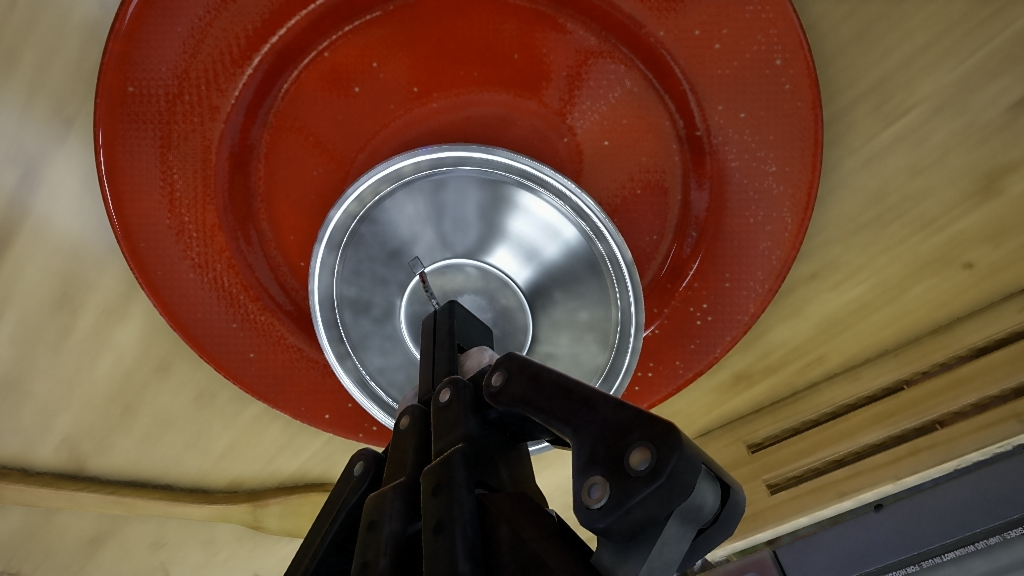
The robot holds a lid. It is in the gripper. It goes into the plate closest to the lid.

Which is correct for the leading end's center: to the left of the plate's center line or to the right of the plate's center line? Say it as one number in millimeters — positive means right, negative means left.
-3.0

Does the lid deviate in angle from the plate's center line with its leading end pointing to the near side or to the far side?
far side

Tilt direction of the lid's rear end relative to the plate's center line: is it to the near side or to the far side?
near side

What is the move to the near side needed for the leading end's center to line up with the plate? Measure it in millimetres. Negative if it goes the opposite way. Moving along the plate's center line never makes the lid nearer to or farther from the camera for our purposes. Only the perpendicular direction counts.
+12.8

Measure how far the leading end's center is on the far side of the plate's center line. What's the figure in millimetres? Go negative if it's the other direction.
+12.8

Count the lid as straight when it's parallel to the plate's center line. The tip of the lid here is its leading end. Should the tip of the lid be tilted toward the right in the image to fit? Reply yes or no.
no

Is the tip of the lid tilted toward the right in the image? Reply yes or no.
yes

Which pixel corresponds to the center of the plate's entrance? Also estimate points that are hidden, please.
(477, 251)

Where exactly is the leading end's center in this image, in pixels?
(471, 313)

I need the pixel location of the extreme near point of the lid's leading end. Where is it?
(478, 162)

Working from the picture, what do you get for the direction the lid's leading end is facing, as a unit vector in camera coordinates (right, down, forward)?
[0.17, -0.36, 0.92]

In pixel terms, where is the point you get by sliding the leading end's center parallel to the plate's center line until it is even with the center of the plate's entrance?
(470, 278)

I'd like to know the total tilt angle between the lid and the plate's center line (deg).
21 degrees
